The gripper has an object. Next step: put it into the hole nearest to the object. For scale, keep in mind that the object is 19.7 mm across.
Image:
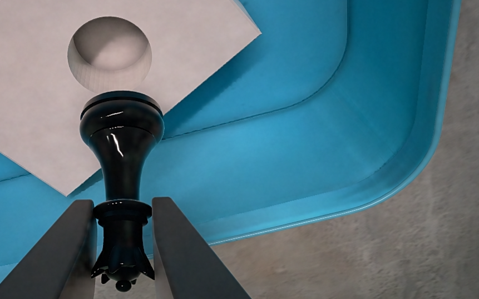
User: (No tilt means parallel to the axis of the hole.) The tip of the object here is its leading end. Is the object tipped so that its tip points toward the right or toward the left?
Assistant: Its tip points toward the left.
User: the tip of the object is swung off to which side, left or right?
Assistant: left
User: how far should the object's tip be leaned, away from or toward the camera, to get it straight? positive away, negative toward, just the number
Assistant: +27°
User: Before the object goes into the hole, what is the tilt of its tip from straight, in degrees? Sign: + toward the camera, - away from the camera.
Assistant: +27°
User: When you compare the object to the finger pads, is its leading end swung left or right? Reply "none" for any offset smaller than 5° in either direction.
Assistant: none
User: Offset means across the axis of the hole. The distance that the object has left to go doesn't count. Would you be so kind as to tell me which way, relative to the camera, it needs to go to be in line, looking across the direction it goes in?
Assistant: Toward the camera
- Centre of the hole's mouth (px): [109, 58]
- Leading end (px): [121, 112]
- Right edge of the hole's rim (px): [151, 59]
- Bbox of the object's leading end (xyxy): [81, 88, 162, 132]
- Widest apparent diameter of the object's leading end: 81 px
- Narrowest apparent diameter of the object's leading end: 44 px
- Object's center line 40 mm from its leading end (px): [123, 285]
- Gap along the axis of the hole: 25 mm
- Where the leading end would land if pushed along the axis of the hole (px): [121, 67]
